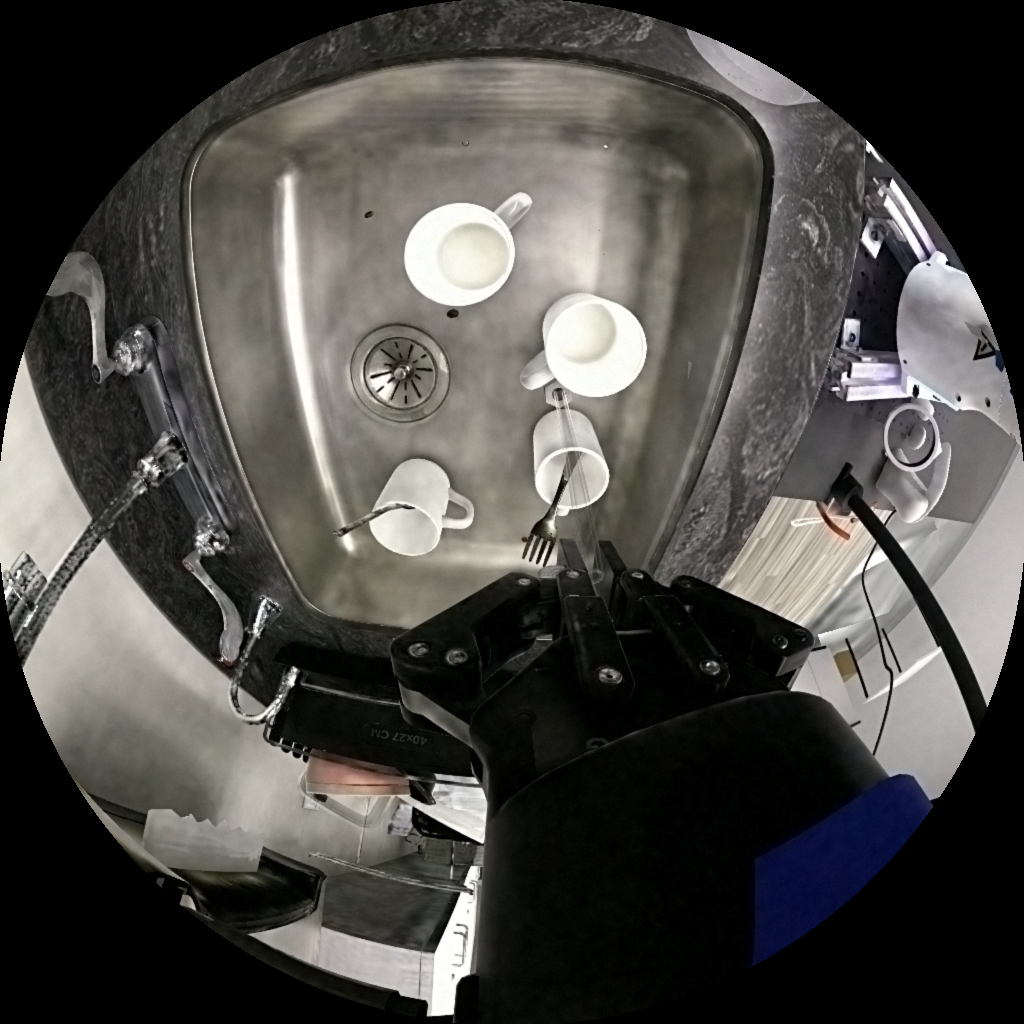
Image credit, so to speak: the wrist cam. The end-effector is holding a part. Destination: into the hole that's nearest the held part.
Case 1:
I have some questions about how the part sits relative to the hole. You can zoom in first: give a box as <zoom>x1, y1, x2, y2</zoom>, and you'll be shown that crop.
<zoom>520, 330, 620, 430</zoom>
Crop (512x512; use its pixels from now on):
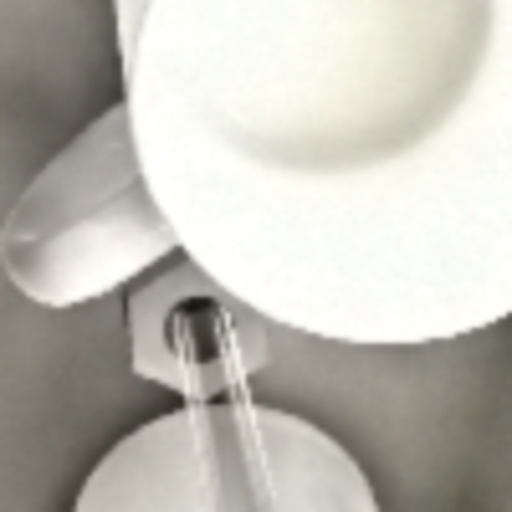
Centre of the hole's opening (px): [199, 330]
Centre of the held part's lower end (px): [201, 323]
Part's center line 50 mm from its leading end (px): [226, 442]
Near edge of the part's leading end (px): [194, 298]
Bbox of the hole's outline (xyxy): [163, 296, 235, 362]
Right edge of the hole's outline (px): [234, 322]
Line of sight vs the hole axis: 22°
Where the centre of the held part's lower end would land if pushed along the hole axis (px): [200, 320]
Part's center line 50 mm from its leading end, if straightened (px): [229, 439]
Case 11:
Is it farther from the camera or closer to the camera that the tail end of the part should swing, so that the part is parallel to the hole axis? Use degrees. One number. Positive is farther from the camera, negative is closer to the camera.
0
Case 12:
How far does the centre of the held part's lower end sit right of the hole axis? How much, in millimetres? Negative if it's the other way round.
+1
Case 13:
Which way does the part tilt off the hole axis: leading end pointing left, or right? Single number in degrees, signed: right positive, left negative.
+1
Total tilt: 1°
